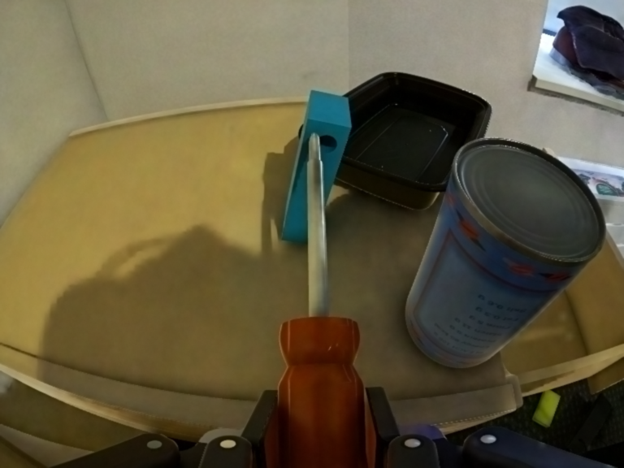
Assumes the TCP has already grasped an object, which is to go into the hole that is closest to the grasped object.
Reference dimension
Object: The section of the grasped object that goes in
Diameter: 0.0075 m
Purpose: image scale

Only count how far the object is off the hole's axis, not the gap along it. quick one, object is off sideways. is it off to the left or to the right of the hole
to the left
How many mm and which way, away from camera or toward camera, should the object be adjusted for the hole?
9.3 mm away from the camera.
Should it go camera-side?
No.
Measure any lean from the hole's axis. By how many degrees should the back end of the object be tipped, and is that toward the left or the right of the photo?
4°, toward the left.
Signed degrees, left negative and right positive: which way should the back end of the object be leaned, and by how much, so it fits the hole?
-4°
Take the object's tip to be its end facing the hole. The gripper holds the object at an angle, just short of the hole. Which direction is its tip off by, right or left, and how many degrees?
Left, 4 degrees
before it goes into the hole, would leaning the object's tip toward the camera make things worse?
yes
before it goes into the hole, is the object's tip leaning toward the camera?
yes
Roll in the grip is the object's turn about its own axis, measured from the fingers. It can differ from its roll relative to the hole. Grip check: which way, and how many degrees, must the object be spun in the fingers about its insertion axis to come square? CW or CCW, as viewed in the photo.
CCW 20°
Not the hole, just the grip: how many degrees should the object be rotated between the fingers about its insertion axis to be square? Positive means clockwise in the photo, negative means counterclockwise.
-20°
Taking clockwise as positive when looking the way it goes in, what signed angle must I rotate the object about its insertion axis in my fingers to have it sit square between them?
-20°
